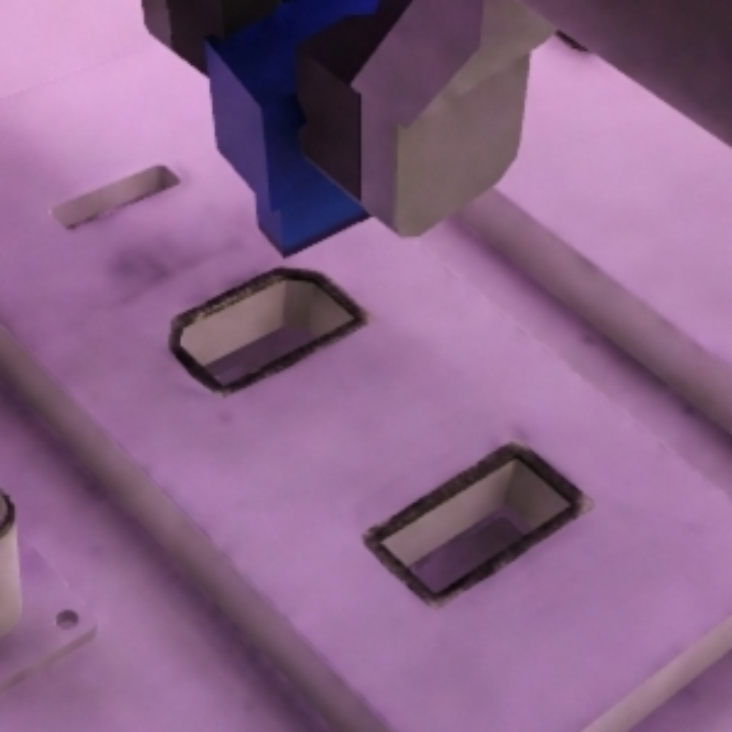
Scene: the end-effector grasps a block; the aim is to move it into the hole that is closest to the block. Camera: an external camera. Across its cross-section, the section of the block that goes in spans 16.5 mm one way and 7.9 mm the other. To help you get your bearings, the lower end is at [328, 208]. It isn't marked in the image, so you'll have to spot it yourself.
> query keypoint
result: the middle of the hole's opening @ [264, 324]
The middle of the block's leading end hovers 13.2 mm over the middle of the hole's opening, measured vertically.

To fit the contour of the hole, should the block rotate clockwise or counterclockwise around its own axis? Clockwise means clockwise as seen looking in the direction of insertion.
counterclockwise

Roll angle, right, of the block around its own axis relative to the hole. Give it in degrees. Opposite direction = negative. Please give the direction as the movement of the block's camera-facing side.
-7

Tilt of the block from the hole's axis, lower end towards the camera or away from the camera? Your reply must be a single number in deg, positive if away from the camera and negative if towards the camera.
8

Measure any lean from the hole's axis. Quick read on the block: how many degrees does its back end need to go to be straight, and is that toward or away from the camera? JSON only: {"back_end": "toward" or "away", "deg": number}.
{"back_end": "away", "deg": 8}

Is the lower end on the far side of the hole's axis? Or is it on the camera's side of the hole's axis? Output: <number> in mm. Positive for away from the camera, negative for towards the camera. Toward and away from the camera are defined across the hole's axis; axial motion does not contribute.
6

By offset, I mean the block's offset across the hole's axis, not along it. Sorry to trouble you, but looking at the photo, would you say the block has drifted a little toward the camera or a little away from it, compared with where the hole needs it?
away

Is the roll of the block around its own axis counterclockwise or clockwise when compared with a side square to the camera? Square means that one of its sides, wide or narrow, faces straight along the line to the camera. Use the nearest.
counterclockwise
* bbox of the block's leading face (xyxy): [257, 166, 402, 258]
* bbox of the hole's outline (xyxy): [179, 275, 353, 382]
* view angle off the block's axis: 43°
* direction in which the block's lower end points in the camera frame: [-0.02, 0.61, 0.79]
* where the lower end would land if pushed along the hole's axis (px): [319, 293]
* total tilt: 10°
